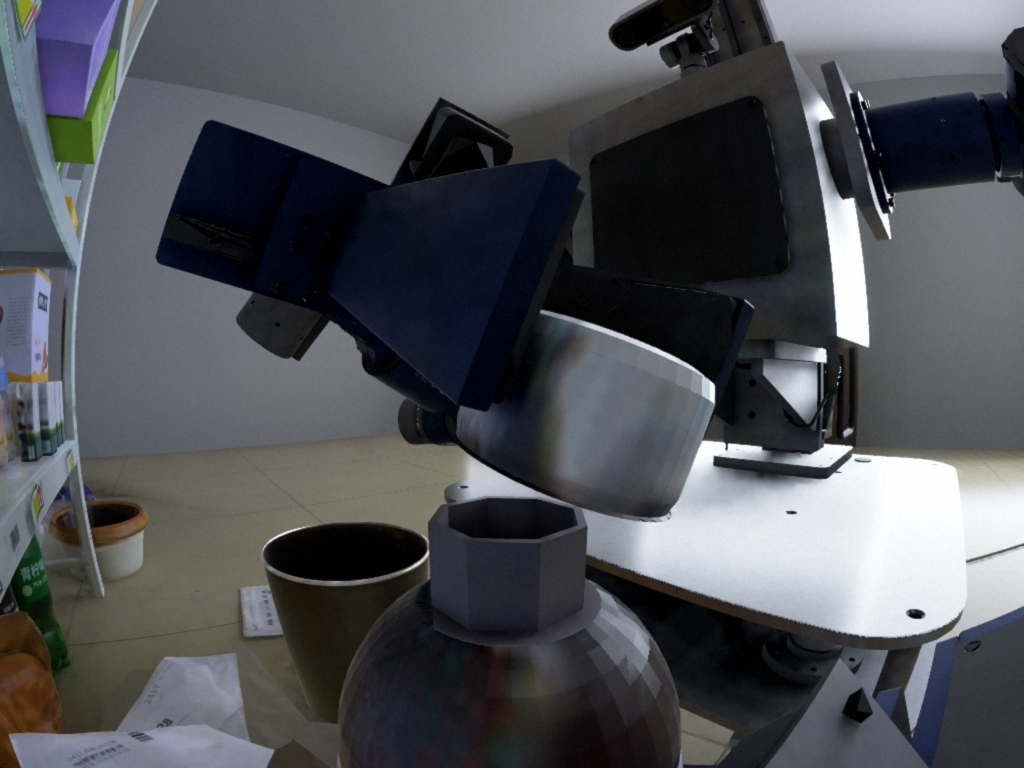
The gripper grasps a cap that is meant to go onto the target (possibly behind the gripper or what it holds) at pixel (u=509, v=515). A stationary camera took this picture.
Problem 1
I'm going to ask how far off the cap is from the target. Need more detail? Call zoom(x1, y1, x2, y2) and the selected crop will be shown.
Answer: zoom(370, 238, 900, 768)
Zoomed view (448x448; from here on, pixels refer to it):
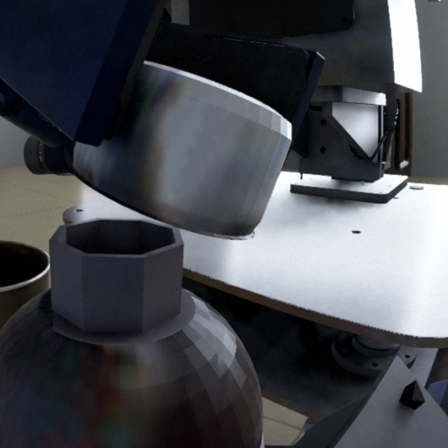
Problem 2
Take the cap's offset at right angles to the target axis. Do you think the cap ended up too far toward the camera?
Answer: Yes
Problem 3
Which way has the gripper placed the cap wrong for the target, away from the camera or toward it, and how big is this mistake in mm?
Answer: Toward the camera, 10.9 mm.
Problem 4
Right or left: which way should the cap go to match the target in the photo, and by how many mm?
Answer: Left, 8.0 mm
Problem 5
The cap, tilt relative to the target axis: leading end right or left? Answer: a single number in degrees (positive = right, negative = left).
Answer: -20
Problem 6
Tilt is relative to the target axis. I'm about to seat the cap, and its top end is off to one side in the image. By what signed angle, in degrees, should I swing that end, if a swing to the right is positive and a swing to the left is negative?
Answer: -20°
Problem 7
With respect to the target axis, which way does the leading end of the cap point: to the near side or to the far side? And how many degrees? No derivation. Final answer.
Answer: far side, 1 degree
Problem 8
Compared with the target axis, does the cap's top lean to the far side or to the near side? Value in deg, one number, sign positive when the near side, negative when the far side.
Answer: 1
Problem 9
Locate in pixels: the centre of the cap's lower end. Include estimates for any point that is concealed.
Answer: (163, 196)
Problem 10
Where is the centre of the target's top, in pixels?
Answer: (117, 234)
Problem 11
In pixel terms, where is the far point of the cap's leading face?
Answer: (158, 179)
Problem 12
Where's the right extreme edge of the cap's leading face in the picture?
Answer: (250, 226)
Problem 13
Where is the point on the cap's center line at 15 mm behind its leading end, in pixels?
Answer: (196, 109)
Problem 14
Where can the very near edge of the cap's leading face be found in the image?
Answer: (170, 225)
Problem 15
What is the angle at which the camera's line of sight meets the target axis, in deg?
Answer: 72 degrees
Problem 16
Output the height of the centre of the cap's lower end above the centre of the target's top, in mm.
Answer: 9.8 mm
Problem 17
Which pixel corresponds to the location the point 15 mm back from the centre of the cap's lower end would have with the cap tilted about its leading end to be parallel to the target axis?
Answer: (163, 103)
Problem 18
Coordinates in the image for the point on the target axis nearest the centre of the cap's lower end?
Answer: (117, 184)
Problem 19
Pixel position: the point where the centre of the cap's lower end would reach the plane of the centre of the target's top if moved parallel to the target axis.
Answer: (162, 253)
